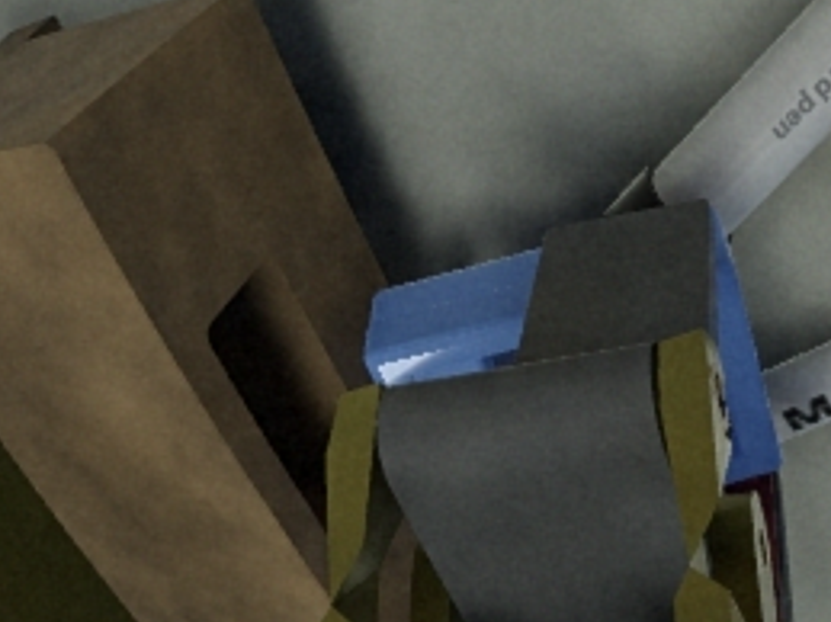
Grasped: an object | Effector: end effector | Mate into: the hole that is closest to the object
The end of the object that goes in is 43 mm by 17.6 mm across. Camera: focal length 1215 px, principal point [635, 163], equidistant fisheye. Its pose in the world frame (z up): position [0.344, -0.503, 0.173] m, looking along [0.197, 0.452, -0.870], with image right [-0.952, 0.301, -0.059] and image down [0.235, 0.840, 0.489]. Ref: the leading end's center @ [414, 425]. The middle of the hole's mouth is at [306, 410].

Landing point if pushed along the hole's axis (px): [381, 425]
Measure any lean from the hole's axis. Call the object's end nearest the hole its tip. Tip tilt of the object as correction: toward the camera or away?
As correction, the tip should be tilted 19° away from the camera.
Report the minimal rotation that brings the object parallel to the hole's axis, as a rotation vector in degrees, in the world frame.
[1, 23, 3]
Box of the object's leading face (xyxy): [359, 288, 460, 552]
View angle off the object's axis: 75 degrees
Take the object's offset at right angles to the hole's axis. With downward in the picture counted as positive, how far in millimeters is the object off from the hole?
+2.2 mm
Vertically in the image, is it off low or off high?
Low
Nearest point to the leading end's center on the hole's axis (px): [340, 410]
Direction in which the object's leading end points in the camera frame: [-0.96, 0.26, 0.03]
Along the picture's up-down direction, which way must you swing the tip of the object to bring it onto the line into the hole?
Upward
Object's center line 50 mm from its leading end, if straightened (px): [715, 420]
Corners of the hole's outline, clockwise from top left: [271, 250], [394, 473], [342, 559], [201, 333]
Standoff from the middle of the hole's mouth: 6.5 mm
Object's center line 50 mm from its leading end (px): [726, 345]
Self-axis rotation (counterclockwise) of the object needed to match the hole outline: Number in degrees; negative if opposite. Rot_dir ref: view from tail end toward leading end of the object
-3
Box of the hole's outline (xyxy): [201, 250, 394, 559]
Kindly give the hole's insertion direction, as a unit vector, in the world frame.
[0.97, 0.00, -0.24]
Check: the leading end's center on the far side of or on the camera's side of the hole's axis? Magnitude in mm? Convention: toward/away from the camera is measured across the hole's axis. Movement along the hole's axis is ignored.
Far side, 18.6 mm
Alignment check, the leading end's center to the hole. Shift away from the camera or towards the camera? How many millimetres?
Towards, 18.6 mm
